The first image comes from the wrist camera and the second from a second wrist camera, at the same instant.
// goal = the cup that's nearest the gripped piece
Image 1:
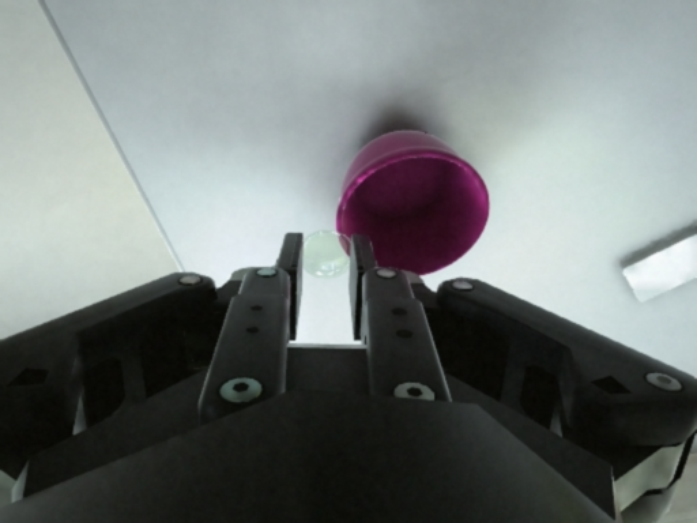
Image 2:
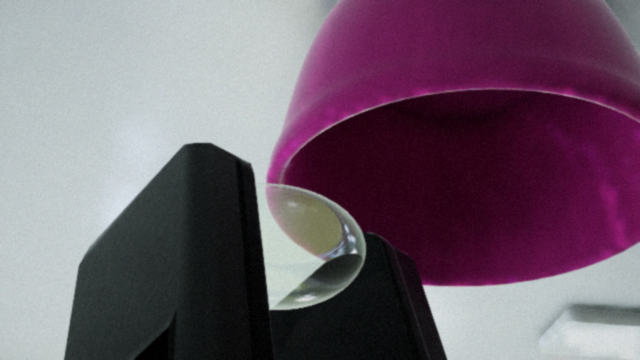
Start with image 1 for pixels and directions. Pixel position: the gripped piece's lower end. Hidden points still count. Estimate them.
(326, 250)
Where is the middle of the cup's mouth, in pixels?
(413, 221)
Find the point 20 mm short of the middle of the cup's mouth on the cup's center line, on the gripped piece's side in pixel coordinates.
(424, 256)
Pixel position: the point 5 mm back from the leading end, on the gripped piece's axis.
(326, 258)
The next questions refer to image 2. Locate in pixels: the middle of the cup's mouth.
(467, 209)
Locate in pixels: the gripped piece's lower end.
(273, 227)
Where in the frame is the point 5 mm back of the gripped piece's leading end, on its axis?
(269, 268)
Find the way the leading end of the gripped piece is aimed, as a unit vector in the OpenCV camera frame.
[0.04, -0.79, 0.61]
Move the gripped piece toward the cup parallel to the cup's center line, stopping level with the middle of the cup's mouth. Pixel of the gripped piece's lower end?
(285, 109)
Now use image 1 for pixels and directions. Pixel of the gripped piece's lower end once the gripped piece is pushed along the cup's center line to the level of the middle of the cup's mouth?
(324, 223)
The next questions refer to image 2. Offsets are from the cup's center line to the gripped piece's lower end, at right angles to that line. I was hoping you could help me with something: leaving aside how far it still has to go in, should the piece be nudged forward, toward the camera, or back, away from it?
back
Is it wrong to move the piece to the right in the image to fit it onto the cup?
No
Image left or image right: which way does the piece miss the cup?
Image left
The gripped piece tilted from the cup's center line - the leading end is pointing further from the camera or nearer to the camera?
Further
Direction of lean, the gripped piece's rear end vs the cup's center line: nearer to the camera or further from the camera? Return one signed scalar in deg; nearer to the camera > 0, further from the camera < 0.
6
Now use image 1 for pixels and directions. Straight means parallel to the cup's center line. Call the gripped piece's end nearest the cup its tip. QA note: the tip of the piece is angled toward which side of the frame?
Right
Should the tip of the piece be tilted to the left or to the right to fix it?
The tip should be tilted to the left.
